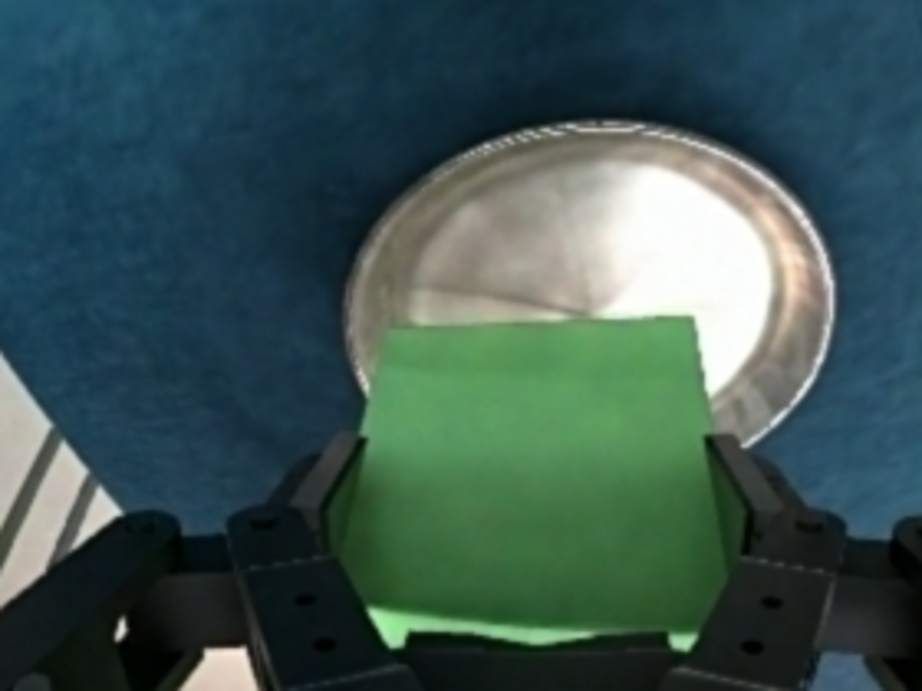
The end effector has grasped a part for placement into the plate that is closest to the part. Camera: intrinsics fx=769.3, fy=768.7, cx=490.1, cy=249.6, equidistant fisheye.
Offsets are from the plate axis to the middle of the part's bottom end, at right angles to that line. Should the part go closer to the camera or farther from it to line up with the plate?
Farther
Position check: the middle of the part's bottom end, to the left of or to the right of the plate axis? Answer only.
left
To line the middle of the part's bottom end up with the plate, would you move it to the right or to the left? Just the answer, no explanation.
right
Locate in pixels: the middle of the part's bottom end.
(540, 413)
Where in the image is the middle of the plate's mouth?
(592, 348)
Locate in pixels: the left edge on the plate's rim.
(358, 362)
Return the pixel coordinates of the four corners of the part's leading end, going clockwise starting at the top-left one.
(381, 323), (694, 312), (668, 483), (412, 492)
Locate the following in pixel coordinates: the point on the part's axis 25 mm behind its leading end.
(543, 491)
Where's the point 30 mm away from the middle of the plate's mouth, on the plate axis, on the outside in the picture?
(600, 430)
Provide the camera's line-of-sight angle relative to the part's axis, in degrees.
45
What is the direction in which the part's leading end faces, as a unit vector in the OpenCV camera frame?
[0.02, -0.54, 0.84]
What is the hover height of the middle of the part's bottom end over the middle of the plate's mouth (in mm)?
27
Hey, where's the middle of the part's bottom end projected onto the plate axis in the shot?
(599, 421)
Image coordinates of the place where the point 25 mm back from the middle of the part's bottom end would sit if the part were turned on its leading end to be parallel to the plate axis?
(541, 495)
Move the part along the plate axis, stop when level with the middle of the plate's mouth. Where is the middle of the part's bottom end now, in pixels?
(538, 341)
